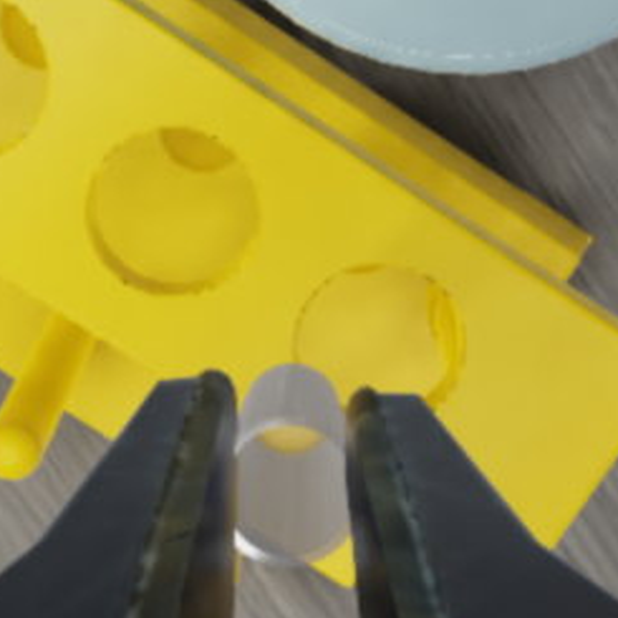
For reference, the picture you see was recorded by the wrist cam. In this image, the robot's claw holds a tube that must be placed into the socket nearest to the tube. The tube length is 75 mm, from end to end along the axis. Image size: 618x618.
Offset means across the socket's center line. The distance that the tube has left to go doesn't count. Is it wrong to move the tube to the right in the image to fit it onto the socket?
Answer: No
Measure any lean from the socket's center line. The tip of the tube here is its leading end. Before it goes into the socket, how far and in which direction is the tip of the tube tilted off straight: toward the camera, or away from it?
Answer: 12° away from the camera
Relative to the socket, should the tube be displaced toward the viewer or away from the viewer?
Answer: Toward the viewer
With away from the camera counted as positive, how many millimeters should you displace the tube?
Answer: -2.5 mm
